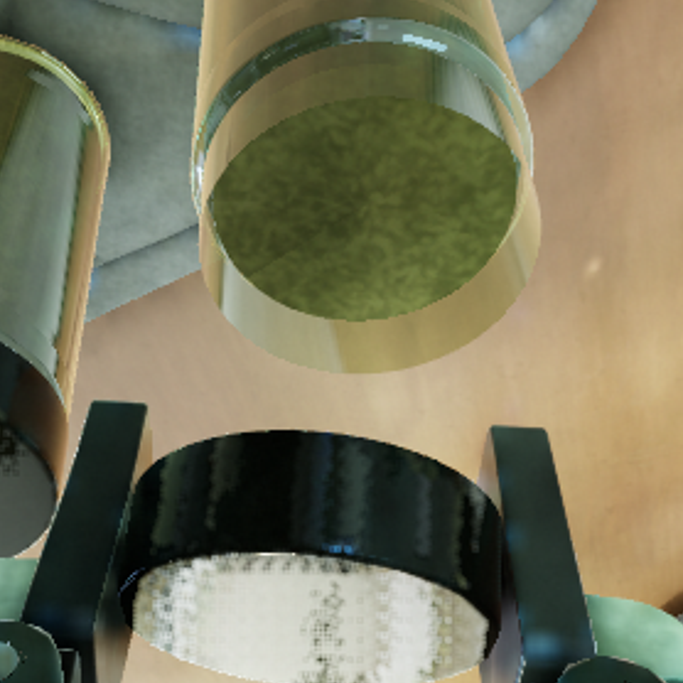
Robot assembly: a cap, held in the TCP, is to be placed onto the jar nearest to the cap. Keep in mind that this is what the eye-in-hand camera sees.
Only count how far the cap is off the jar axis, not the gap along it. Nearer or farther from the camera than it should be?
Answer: farther
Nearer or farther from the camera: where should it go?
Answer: nearer
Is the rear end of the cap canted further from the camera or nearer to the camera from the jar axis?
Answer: Further
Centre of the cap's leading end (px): (316, 523)
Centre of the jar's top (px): (364, 206)
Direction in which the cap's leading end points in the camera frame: [0.10, -0.86, 0.50]
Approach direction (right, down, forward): [-0.03, -0.74, 0.67]
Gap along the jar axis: 30 mm
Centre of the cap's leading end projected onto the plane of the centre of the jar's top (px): (307, 352)
